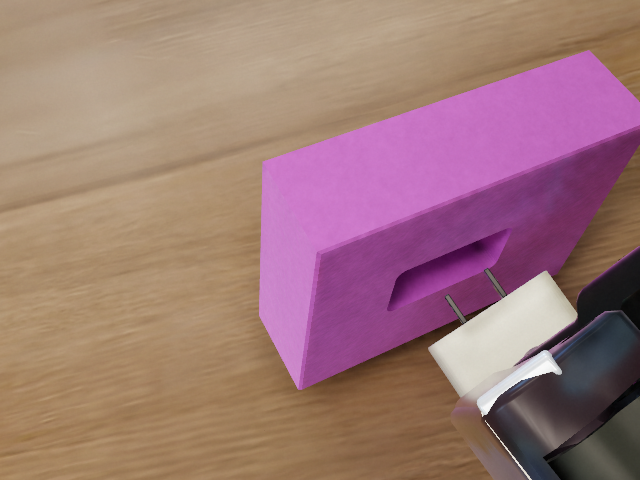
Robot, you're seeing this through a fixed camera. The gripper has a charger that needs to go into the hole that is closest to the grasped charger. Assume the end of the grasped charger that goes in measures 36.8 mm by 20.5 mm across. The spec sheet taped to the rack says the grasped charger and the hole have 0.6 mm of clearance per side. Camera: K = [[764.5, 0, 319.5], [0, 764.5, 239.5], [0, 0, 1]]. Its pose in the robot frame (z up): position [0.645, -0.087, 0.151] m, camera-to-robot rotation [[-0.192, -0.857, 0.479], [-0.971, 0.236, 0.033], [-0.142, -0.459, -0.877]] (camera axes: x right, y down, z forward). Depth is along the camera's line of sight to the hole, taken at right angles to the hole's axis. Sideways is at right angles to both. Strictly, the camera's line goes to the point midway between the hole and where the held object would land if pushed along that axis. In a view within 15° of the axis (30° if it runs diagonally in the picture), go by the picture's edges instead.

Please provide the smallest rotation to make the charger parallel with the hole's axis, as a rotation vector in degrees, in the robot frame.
[-4, 15, -4]

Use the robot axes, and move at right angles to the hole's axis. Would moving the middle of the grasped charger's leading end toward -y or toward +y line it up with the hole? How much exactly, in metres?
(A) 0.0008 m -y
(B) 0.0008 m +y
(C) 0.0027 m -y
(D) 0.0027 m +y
B

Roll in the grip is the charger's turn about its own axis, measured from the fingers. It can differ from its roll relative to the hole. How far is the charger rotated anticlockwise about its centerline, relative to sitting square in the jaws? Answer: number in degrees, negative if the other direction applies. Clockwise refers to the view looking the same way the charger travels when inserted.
30

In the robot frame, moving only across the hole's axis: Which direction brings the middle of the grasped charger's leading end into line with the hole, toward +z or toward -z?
-z

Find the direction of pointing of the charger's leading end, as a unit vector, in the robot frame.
[0.90, 0.33, 0.27]

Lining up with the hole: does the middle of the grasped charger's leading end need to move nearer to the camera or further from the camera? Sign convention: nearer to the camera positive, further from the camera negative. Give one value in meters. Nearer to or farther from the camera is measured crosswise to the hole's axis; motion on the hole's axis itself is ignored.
-0.0031

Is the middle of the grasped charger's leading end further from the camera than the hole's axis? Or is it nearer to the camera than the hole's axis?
nearer

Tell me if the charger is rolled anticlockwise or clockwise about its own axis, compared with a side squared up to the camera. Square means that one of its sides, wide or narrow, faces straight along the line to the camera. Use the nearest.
clockwise

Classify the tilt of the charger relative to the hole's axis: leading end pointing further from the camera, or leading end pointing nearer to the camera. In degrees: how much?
nearer, 16°

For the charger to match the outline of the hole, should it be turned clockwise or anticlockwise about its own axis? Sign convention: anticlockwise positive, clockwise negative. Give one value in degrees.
-26

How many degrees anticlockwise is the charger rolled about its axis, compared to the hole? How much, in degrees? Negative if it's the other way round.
26
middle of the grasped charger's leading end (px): [465, 282]
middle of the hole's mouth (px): [449, 270]
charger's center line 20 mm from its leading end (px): [509, 344]
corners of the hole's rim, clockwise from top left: [397, 274], [515, 224], [494, 266], [385, 314]
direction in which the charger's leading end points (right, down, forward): [-0.54, -0.82, 0.21]
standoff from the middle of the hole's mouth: 0.0068 m
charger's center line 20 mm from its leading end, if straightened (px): [508, 342]
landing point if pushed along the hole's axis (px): [452, 263]
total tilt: 16°
